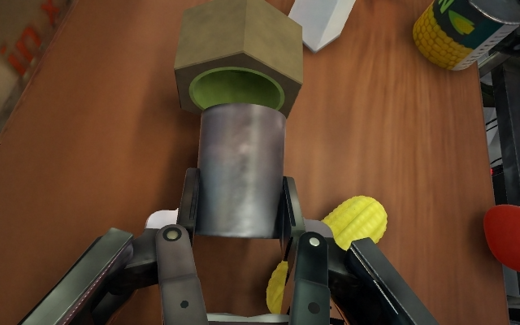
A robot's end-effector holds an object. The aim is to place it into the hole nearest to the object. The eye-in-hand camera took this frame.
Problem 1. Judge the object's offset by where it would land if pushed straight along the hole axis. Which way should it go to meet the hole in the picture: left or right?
Left
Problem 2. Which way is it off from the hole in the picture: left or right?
Right
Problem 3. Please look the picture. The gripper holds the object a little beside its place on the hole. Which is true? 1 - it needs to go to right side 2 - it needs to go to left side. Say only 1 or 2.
2
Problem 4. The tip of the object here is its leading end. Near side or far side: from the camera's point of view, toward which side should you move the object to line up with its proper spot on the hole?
Near side
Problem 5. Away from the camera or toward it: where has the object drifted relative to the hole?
Away from it
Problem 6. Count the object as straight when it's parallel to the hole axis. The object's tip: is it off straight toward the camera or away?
Toward, by 10°.
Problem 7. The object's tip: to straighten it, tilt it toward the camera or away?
Away, by 10°.
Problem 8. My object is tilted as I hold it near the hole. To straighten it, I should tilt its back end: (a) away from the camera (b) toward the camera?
b
